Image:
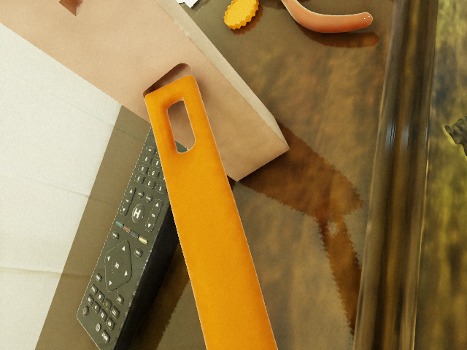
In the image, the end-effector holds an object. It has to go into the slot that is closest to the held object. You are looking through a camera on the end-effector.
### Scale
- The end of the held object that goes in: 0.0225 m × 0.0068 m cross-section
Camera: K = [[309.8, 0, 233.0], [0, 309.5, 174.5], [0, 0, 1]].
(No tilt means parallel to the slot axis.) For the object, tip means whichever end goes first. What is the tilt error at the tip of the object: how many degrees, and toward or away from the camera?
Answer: 11° toward the camera
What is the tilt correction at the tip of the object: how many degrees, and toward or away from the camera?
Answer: 11° away from the camera
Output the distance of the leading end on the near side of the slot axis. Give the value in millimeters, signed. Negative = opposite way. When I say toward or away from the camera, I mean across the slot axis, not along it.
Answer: +0.6
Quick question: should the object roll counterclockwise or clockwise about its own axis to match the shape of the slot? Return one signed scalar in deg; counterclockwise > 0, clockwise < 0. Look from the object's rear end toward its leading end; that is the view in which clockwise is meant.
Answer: +12
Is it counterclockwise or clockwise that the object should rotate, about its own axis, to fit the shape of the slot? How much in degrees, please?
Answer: 12° counterclockwise
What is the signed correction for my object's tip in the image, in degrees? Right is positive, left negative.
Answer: 2°
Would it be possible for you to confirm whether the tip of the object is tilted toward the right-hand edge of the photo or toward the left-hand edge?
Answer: It is tilted toward the left-hand edge.
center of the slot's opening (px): x=167, y=83
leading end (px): x=169, y=86
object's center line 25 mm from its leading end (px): x=183, y=137
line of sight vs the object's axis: 49°
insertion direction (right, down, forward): [-0.27, -0.78, 0.56]
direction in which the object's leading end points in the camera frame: [-0.30, -0.87, 0.38]
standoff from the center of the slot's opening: 2.6 mm
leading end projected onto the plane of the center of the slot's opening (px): x=168, y=82
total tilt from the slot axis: 12°
